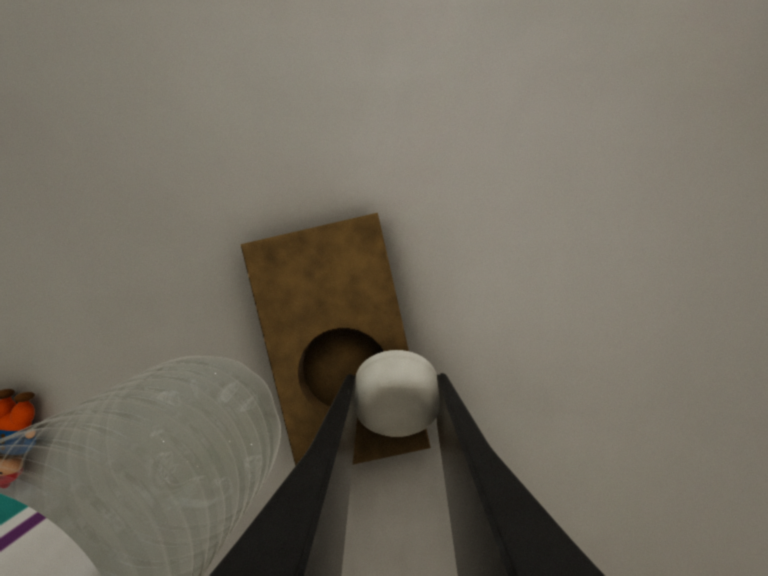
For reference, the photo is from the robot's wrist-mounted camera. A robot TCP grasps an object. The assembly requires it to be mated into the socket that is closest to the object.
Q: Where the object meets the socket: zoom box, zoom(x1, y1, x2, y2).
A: zoom(200, 210, 520, 530)
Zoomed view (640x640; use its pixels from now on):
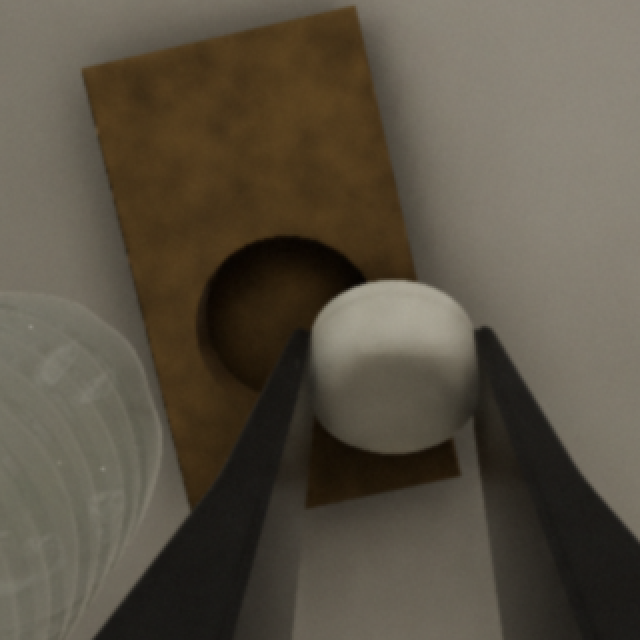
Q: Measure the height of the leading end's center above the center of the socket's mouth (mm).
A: 9 mm
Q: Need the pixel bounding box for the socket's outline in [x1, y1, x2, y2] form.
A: [196, 236, 379, 416]
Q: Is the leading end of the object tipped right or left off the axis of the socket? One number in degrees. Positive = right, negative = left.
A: -5
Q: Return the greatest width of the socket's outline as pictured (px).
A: 184 px
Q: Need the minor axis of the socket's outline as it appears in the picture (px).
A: 179 px
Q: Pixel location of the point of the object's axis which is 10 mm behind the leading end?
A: (393, 389)
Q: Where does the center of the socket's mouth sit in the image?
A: (287, 327)
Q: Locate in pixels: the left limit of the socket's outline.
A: (197, 310)
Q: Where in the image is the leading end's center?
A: (392, 344)
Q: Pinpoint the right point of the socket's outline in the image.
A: (378, 343)
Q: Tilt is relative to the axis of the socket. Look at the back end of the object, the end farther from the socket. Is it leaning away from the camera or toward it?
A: Away
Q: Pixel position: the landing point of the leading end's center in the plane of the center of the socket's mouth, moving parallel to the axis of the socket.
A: (391, 329)
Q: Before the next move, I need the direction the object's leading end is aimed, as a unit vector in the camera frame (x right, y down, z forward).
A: [0.01, -0.49, 0.87]
